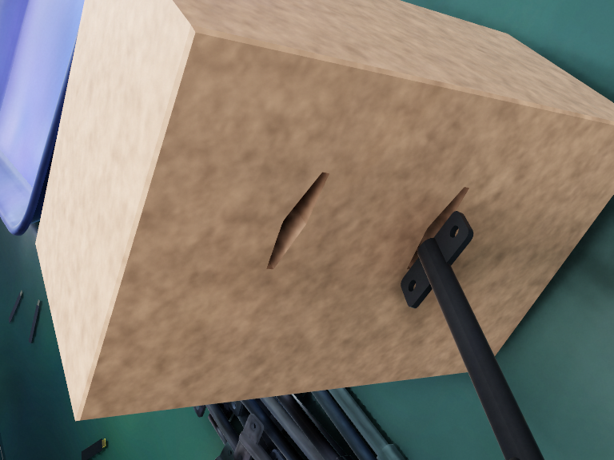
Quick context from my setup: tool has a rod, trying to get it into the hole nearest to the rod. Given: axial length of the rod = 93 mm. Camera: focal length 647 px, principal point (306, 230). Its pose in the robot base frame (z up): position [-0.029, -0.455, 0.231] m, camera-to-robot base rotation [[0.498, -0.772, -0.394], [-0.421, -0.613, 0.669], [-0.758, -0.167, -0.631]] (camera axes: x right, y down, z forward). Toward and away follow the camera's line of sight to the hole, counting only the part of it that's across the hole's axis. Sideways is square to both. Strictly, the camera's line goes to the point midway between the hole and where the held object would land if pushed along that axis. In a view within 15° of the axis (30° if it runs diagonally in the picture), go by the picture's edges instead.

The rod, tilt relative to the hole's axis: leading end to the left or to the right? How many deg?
10° right

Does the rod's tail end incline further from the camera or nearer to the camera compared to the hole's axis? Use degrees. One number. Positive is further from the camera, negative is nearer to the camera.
-16

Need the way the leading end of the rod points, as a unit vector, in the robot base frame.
[0.07, 0.95, -0.32]

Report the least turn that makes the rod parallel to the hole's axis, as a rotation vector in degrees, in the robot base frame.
[19, 0, 4]
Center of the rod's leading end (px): (427, 247)
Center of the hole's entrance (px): (435, 229)
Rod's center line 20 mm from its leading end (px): (463, 325)
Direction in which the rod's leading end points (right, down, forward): [-0.12, -0.58, 0.81]
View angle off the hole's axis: 55°
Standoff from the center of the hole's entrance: 2.2 mm
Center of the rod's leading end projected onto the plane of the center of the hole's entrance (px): (421, 239)
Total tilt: 19°
